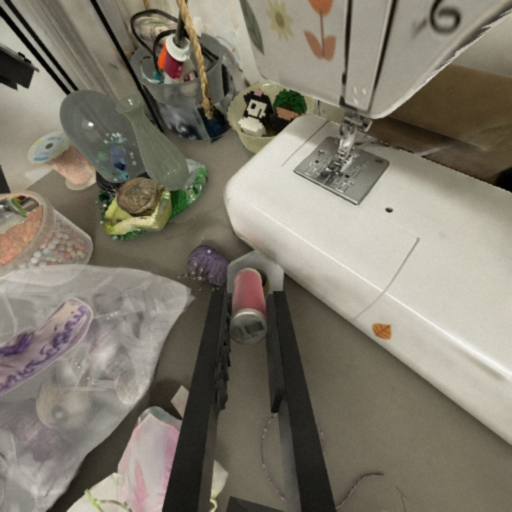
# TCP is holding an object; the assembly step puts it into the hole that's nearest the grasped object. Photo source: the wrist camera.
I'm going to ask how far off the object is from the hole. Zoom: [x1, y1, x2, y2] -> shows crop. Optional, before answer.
[190, 230, 310, 350]
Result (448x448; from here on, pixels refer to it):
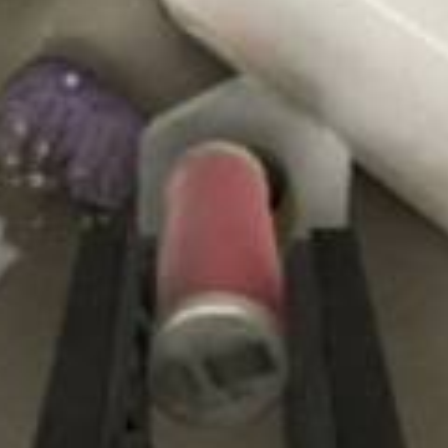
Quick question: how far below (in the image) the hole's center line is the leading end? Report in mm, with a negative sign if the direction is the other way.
-5.5
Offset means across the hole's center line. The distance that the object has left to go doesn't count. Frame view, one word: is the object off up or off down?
up
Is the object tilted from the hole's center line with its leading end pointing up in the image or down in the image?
Up
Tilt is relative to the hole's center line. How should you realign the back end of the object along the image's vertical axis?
Tilt it up
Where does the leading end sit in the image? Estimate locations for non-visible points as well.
[216, 188]
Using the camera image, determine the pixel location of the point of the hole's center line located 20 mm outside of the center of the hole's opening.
[245, 225]
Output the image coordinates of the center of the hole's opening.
[243, 203]
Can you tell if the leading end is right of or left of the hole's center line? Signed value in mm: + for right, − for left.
-5.9
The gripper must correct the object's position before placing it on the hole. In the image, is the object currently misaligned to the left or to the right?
To the left
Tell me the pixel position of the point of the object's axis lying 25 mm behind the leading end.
[216, 250]
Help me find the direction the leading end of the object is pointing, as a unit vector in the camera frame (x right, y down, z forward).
[-0.04, -0.33, 0.94]
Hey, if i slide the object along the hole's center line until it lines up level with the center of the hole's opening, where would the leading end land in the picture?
[216, 178]
